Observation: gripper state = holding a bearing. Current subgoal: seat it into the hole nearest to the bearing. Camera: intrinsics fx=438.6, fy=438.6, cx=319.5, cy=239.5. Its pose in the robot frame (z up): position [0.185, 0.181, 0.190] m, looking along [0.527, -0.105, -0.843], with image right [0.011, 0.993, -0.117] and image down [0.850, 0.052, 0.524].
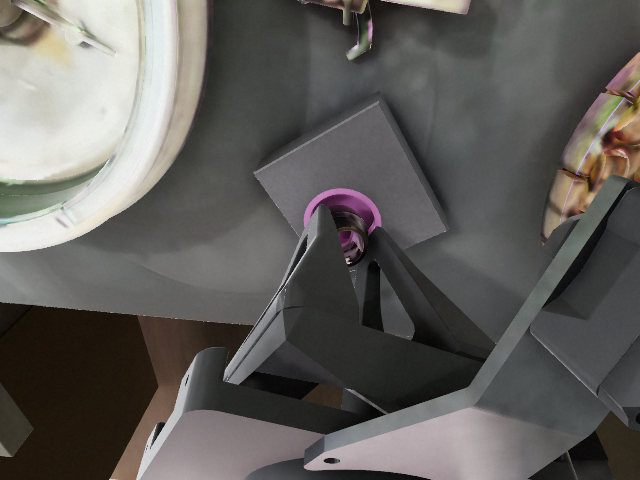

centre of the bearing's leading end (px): (336,231)
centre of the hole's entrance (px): (342,223)
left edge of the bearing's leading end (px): (309,229)
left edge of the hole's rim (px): (309,218)
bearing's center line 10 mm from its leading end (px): (341,239)
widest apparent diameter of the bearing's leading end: 56 px
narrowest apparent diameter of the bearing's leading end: 51 px
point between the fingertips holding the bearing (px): (345,225)
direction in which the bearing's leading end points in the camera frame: [-0.17, -0.37, 0.91]
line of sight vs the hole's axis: 29.9 degrees
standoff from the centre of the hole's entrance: 6.2 mm
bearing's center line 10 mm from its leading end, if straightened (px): (334,243)
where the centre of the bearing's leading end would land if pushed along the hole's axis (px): (337,224)
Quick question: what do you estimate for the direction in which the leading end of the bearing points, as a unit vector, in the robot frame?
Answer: [0.17, -0.28, -0.95]
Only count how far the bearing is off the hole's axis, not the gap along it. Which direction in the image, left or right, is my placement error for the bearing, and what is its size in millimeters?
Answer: Left, 2.0 mm
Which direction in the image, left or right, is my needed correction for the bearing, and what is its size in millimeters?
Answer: Right, 2.0 mm
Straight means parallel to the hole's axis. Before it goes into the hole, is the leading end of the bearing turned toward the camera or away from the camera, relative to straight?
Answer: away
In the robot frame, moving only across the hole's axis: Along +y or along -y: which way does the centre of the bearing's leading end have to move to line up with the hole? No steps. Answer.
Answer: +y
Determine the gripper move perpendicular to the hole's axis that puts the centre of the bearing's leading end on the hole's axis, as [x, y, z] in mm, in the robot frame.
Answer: [-0.3, 2.0, 0.0]
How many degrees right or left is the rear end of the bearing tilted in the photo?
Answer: 15.0° right.
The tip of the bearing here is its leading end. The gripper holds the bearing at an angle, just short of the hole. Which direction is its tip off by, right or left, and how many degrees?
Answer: Left, 15.0 degrees
